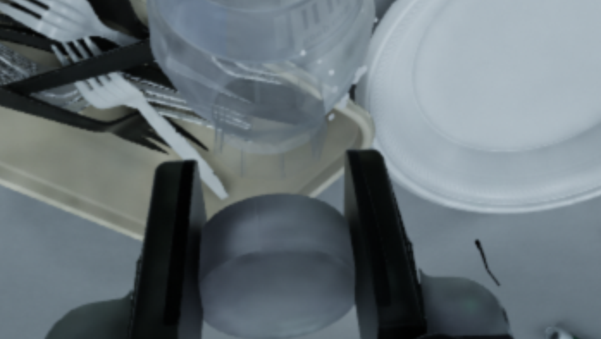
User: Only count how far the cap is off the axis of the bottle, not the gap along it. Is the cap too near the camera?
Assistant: No
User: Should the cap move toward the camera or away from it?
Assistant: toward
